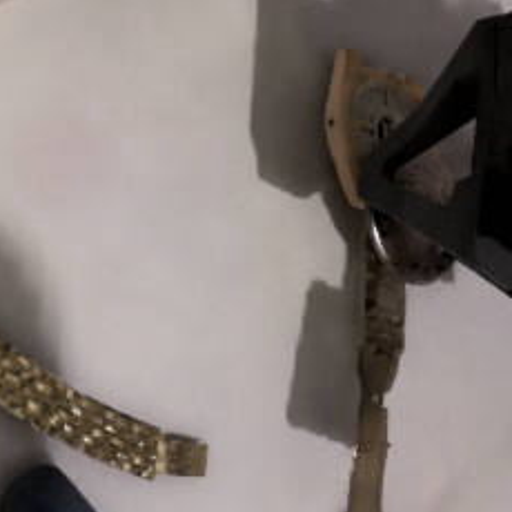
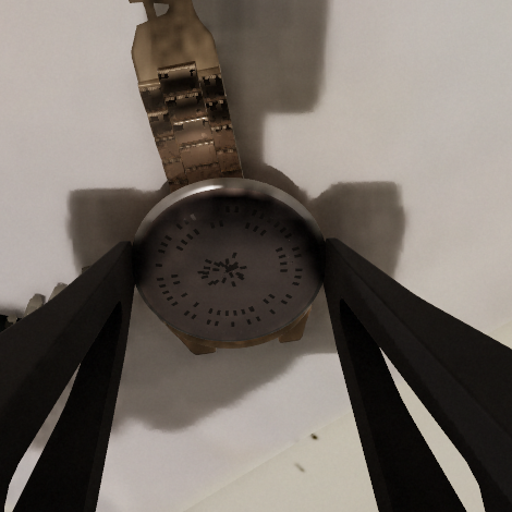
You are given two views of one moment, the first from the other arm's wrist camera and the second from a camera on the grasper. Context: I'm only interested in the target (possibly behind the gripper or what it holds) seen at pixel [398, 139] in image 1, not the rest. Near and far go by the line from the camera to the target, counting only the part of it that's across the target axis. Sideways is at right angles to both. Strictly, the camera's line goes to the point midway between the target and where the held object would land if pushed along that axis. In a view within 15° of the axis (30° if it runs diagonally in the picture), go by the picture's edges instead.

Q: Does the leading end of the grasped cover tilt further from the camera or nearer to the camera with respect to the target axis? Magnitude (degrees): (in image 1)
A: further, 3°
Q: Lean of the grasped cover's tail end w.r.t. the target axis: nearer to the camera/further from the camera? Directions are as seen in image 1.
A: nearer
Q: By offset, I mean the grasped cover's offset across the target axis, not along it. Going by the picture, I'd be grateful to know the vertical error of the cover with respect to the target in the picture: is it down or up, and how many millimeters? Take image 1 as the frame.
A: Down, 24 mm
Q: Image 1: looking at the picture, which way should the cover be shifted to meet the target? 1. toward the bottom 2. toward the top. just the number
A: 2
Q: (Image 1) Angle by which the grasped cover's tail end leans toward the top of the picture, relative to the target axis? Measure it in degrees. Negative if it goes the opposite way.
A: -7
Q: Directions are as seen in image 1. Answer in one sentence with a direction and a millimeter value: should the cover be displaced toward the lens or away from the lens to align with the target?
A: It should be displaced 14 mm away from the lens.
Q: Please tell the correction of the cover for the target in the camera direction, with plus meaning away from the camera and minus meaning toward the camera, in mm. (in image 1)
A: +14 mm
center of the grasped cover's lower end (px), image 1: (415, 208)
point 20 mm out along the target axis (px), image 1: (436, 128)
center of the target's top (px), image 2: (232, 300)
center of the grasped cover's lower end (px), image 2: (228, 263)
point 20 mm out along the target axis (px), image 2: (237, 364)
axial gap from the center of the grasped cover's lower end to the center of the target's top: 10 mm
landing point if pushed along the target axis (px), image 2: (226, 235)
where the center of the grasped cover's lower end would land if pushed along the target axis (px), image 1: (396, 212)
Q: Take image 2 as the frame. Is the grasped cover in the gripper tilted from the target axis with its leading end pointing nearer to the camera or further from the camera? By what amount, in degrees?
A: further, 8°
